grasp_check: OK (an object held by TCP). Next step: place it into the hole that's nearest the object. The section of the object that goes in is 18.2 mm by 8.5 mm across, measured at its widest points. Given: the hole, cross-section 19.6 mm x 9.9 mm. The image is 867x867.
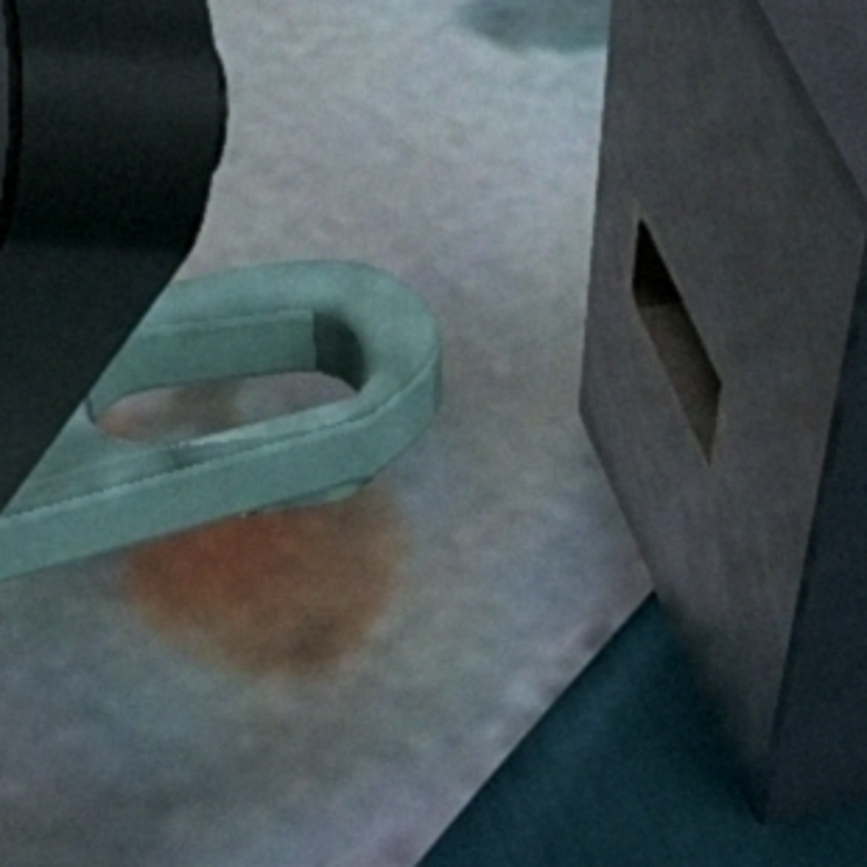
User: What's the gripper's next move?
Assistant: Move the object 0.0030 m toward the bottom of the picture and 0.0040 m further from the camera. Then guide it straight in.
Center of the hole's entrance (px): [674, 336]
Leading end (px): [437, 343]
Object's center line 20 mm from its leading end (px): [178, 399]
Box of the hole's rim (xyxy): [630, 207, 722, 467]
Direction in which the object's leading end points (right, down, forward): [0.94, -0.24, 0.26]
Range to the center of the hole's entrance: 21.8 cm
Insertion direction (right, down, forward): [0.94, -0.22, 0.27]
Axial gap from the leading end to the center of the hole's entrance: 0.0197 m
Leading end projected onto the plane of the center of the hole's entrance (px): [681, 296]
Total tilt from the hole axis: 2°
